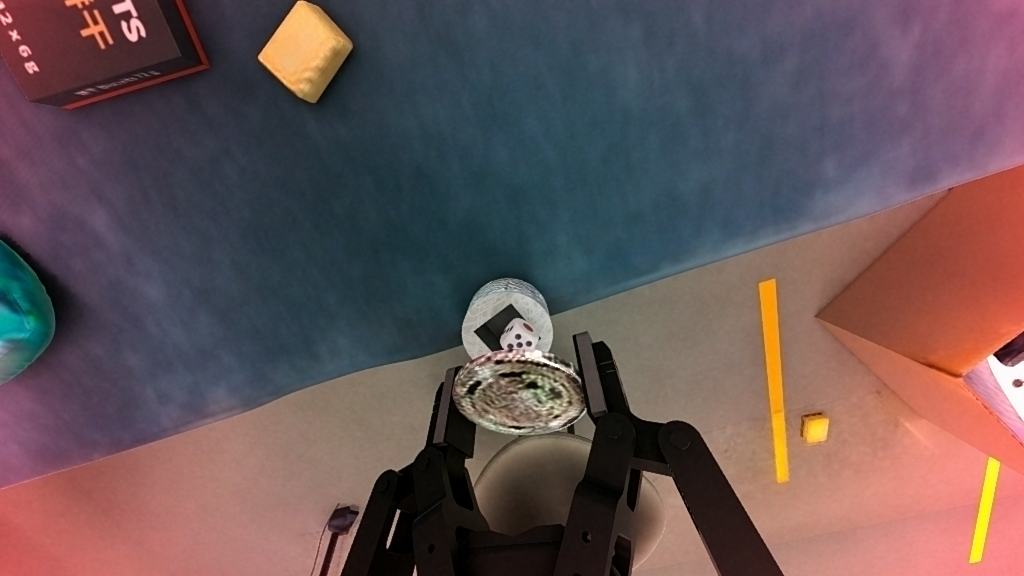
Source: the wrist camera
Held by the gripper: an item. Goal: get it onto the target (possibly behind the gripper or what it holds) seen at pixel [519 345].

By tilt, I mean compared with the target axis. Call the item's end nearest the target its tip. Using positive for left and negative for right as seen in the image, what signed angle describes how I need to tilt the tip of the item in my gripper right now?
2°
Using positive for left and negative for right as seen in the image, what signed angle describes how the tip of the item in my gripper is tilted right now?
-2°
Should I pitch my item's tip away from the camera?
Yes.
